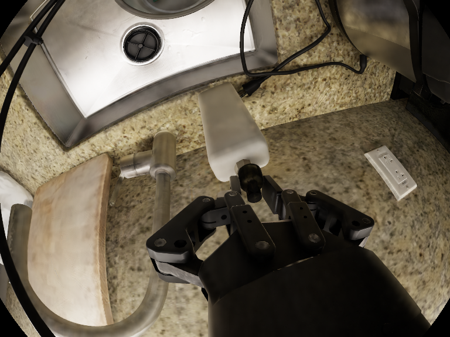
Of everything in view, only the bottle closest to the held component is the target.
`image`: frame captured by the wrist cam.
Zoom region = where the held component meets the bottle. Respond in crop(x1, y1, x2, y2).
crop(200, 130, 300, 230)
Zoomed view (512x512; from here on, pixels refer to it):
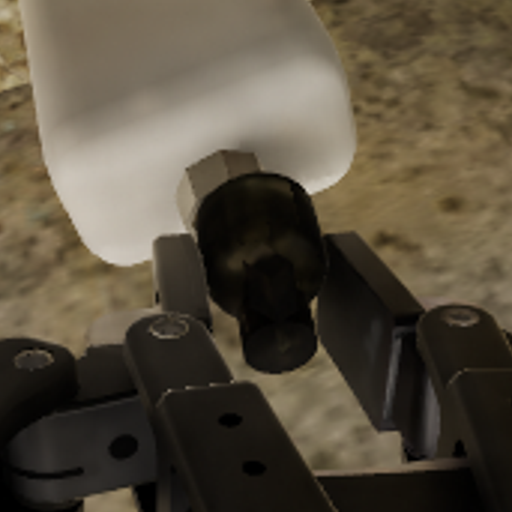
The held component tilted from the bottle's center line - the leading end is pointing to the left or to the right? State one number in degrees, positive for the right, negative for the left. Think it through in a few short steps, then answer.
Leading end at [255, 221]
30 mm back along its center line: [280, 348]
If it were straight, that would be at [301, 350]
The difference has a component of 18.8 px to the left
At about 5.89 px/mm, that's 18.8 / 5.89 = 3.2 mm
Its tail end leans asin(3.2 / 30) = 6° that way, so its leading end points to the right
Answer: 6
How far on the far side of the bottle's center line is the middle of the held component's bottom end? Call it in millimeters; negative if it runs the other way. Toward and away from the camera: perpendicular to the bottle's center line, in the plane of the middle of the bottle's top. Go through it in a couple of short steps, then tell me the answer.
Leading end at [255, 221], bottle at [232, 216]
Gap along the axis ≈ 6.2 mm
Pushed straight on, it lands at [246, 197]
Its miss has a component of 12.6 px nearer to the camera
Scale that way ≈ 3.24 px/mm
Offset = 12.6 / 3.24 = 3.9 mm
Answer: -3.9
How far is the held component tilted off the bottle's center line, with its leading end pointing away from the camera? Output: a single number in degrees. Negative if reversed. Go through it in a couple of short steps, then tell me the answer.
Leading end at [255, 221]
30 mm back along its center line: [280, 348]
If it were straight, that would be at [301, 350]
The difference has a component of 7.9 px nearer to the camera
At about 2.93 px/mm, that's 7.9 / 2.93 = 2.7 mm
Its tail end leans asin(2.7 / 30) = 5° that way, so its leading end points further from the camera
Answer: 5
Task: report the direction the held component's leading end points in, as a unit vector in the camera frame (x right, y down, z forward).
[-0.05, -0.69, 0.72]
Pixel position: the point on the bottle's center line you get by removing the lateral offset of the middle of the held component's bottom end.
[240, 239]
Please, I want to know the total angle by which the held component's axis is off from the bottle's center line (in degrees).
8 deg
